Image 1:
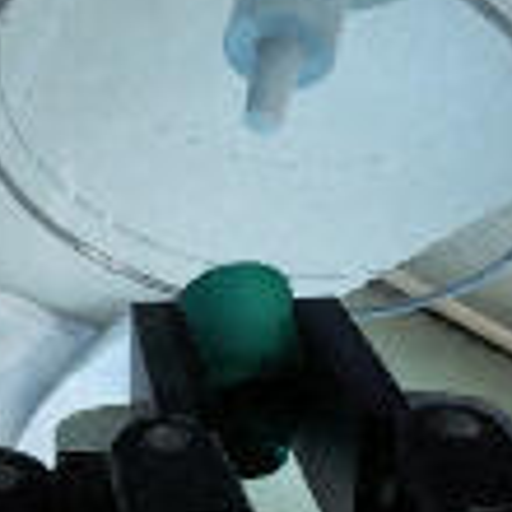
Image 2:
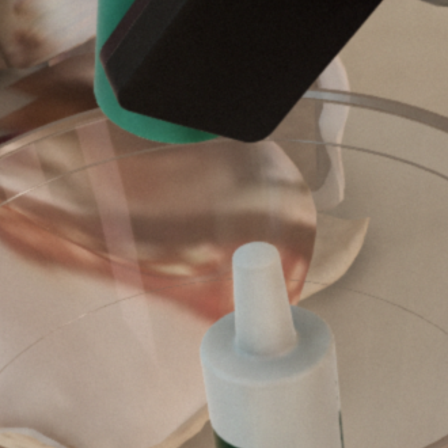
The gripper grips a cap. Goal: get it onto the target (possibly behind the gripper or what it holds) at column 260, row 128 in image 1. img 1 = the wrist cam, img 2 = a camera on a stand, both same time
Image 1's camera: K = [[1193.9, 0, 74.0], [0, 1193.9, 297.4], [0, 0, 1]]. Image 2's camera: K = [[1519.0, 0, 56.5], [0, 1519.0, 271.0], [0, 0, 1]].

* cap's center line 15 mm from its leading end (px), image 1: (242, 382)
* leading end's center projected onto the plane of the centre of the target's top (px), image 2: (195, 270)
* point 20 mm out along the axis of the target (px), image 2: (240, 109)
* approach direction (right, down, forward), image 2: [0.16, 0.81, 0.56]
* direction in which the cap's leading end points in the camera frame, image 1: [-0.01, -0.78, 0.62]
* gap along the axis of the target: 25.0 mm
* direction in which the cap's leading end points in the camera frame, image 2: [-0.05, 0.68, 0.73]
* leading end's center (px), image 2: (172, 97)
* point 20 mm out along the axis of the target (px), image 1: (236, 235)
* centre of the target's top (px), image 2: (254, 246)

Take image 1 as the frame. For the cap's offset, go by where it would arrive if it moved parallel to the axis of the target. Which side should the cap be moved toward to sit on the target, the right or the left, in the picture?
left
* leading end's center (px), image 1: (231, 298)

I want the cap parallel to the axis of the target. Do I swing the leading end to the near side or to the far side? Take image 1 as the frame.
near side

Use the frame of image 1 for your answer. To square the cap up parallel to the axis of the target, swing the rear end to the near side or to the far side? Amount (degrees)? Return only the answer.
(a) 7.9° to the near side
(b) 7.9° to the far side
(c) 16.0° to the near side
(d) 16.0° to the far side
b

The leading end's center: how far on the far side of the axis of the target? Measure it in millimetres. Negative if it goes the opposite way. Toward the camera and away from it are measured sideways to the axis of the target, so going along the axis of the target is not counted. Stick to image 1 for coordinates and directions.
8.7
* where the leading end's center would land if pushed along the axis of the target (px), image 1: (261, 165)

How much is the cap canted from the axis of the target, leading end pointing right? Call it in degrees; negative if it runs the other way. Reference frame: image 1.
-15.1

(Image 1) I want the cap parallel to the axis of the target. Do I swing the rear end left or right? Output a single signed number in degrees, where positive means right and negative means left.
-15.1

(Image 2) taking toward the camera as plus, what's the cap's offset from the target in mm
+3.9 mm

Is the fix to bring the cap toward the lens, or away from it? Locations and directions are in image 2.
Away from the lens, 3.9 mm.
